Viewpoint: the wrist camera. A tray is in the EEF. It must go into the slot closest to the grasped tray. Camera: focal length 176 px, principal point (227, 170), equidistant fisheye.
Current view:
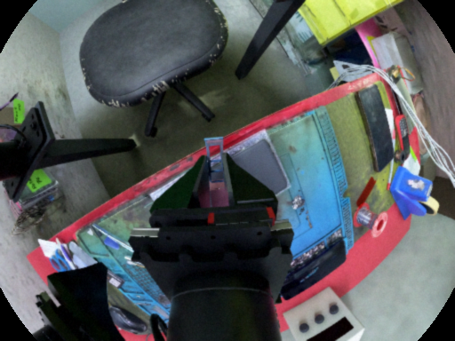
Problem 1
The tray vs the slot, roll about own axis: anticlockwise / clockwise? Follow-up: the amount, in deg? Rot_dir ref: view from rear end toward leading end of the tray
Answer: Hard to tell from this view: somewhere between 23° clockwise and 7° anticlockwise. I'd look again from closer, or from another side.
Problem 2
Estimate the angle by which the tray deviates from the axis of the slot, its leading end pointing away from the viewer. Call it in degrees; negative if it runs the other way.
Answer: 9
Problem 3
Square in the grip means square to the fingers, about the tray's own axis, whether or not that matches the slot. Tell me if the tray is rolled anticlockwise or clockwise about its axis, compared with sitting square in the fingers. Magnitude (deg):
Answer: Unclear from this view: probably between 12° clockwise and 18° anticlockwise. I'd look again from closer, or from another side.
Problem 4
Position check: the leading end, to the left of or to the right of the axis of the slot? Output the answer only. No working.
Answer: left
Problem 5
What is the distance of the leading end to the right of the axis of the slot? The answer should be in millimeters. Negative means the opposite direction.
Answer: -6.0
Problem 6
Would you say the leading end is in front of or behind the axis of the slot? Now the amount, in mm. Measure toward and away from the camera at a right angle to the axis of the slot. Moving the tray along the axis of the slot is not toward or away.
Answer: Unclear from this view: probably between 17.0 mm in front and 1.0 mm in front. A closer look or another angle would help.
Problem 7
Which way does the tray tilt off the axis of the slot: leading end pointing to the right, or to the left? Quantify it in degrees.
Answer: 0°
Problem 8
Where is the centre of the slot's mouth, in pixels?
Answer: (224, 187)
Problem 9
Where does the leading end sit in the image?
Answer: (217, 182)
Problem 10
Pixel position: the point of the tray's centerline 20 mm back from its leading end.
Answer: (215, 161)
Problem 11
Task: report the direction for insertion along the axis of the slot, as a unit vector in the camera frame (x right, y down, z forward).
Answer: [0.08, 0.98, 0.18]
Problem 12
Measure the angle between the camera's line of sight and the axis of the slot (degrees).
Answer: 74
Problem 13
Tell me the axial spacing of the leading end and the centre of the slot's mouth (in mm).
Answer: 6.8
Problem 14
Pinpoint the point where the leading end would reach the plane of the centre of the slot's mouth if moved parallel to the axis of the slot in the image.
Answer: (218, 189)
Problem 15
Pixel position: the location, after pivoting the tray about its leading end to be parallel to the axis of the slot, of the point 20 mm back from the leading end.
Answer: (215, 161)
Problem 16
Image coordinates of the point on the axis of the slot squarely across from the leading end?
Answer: (223, 180)
